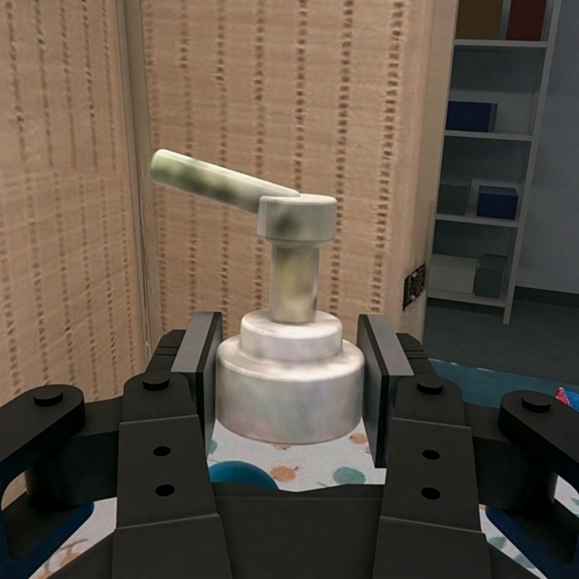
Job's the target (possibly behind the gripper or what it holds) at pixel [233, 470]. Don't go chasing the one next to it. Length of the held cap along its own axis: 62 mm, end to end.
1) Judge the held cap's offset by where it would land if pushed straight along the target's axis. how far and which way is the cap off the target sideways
13.2 mm right
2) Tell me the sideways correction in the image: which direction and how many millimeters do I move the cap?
Left, 13.2 mm
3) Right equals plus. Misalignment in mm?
13.2 mm
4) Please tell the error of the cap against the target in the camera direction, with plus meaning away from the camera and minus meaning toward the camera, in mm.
-9.2 mm
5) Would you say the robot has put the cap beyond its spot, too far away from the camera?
No
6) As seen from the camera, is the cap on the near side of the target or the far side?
near
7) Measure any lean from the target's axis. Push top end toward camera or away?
toward
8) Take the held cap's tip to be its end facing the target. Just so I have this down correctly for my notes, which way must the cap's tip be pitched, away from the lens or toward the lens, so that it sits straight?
Away
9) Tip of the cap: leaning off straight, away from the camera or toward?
Toward
